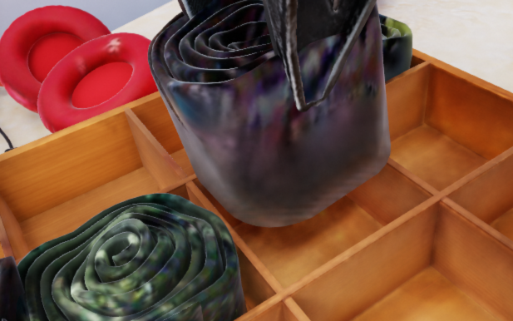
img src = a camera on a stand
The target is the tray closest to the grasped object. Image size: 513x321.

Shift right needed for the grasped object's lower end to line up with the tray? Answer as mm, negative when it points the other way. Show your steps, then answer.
Lower end at (289, 155), tray at (306, 187)
Gap along the axis ≈ 9.9 mm
Pushed straight in, it lands at (290, 171)
Its miss has a component of 14.2 px left
Scale that way ≈ 2.11 px/mm
Offset = 14.2 / 2.11 = 6.7 mm
Final answer: 6.7
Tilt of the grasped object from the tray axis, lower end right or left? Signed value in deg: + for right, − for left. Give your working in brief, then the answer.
Lower end at (289, 155)
50 mm back along its center line: (264, 62)
If it were straight, that would be at (279, 59)
The difference has a component of 15.3 px left
At about 2.45 px/mm, that's 15.3 / 2.45 = 6.2 mm
Its top leans asin(6.2 / 50) = 7° that way, so its lower end points right
Final answer: 7
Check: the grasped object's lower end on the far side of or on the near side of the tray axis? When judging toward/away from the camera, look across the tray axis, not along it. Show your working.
Lower end at (289, 155), tray at (306, 187)
Gap along the axis ≈ 9.9 mm
Pushed straight in, it lands at (290, 171)
Its miss has a component of 17.3 px to the far side
Scale that way ≈ 1.4 px/mm
Offset = 17.3 / 1.4 = 12.4 mm
Final answer: Far side
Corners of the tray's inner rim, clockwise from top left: (189, 180), (321, 116), (436, 194), (284, 289)
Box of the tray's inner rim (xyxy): [189, 116, 436, 289]
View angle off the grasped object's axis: 52 degrees
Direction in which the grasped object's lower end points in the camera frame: [0.23, 0.75, 0.62]
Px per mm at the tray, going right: 2.2
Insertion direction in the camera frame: [0.11, 0.76, 0.64]
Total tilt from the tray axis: 7 degrees
